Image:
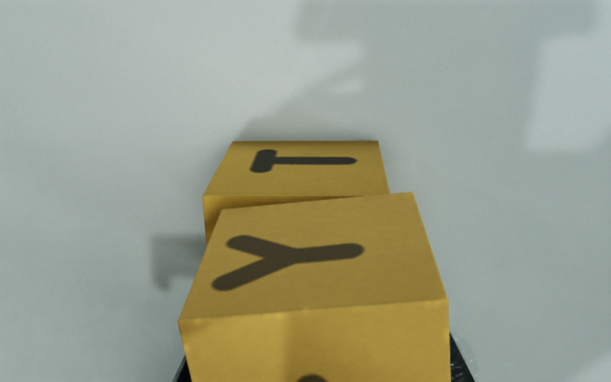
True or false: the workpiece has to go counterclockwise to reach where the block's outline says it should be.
False.

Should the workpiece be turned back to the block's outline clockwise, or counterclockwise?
clockwise

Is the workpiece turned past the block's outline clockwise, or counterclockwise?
counterclockwise

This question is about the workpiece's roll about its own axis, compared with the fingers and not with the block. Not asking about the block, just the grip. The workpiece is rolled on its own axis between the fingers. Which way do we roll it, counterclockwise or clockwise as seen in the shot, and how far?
Clockwise, 5°

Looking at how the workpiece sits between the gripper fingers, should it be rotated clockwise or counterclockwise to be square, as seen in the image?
Clockwise

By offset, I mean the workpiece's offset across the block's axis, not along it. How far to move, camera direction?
1 mm away from the camera.

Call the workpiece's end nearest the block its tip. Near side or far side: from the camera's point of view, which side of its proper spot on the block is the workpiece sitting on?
Near side

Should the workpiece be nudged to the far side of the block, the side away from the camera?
Yes

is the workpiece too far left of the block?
no
